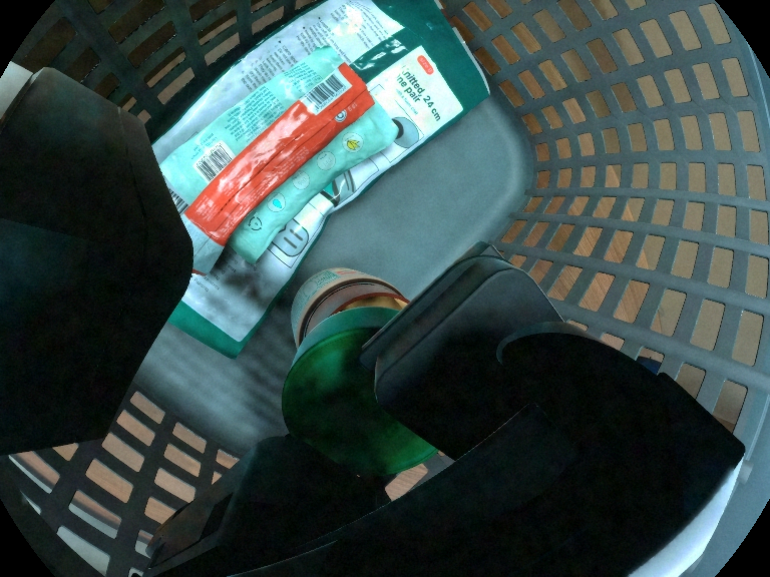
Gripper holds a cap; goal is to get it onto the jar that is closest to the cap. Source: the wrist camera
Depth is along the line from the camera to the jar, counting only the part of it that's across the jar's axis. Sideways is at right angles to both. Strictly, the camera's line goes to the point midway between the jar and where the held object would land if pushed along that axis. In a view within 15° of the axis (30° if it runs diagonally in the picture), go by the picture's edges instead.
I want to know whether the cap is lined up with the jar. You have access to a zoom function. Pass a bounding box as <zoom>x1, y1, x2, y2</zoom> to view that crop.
<zoom>230, 260, 500, 530</zoom>
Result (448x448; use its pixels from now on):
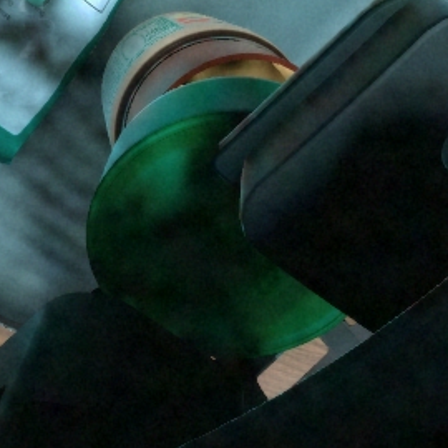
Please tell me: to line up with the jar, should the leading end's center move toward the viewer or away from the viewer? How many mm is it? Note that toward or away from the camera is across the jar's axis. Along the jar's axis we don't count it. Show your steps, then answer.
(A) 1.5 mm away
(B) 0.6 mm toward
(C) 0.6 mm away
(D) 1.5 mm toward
Leading end at (234, 202), jar at (242, 158)
Gap along the axis ≈ 12.0 mm
Pushed straight on, it lands at (220, 183)
Its miss has a component of 4.6 px away from the viewer
Scale that way ≈ 3.13 px/mm
Offset = 4.6 / 3.13 = 1.5 mm
So: D
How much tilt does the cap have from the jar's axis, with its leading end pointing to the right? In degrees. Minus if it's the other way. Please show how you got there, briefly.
Leading end at (234, 202)
20 mm back along its center line: (237, 246)
If it were straight, that would be at (264, 241)
The difference has a component of 23.1 px to the left
At about 4.5 px/mm, that's 23.1 / 4.5 = 5.1 mm
Its back end leans asin(5.1 / 20) = 15° that way, so its leading end points to the right
So: 15
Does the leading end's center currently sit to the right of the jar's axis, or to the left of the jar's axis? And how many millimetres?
Left, 9.1 mm
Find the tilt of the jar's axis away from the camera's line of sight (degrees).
30°
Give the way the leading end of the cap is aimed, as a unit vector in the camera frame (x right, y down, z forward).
[-0.08, -0.20, 0.98]
